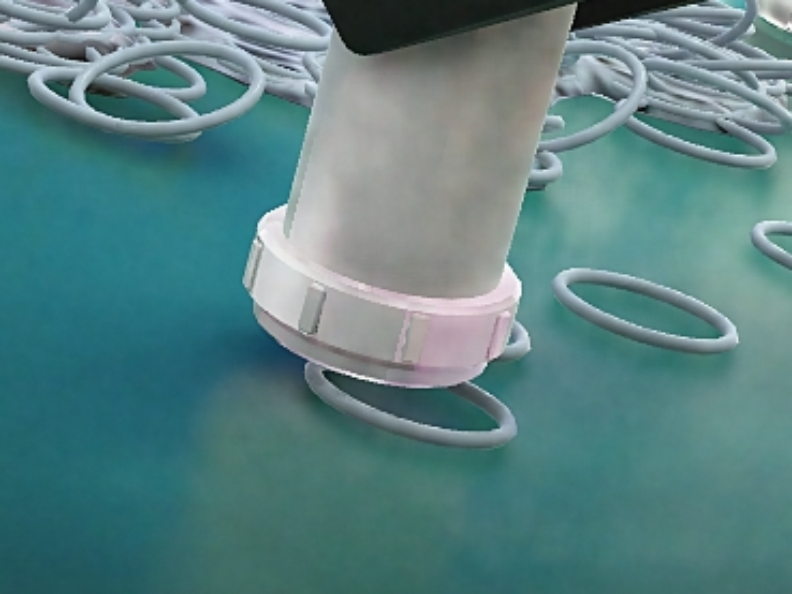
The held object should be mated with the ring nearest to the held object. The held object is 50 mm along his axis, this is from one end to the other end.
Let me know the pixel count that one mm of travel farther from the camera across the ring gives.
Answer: 2.6
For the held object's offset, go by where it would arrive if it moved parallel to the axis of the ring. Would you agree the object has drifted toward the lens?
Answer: No
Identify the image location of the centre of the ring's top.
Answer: [413, 392]
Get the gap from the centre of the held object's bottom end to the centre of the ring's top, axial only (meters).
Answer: 0.0028 m
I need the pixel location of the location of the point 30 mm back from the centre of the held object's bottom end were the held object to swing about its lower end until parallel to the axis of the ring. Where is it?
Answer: [446, 85]
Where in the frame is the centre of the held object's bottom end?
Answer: [368, 338]
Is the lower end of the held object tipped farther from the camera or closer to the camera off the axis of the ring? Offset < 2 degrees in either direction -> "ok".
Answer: farther
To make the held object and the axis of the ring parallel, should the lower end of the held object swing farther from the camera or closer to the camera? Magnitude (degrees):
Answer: closer, 4 degrees
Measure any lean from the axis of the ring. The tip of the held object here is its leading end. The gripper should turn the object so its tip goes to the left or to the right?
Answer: So the tip goes to the left.
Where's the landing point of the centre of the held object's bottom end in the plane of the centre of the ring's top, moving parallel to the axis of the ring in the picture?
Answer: [361, 361]
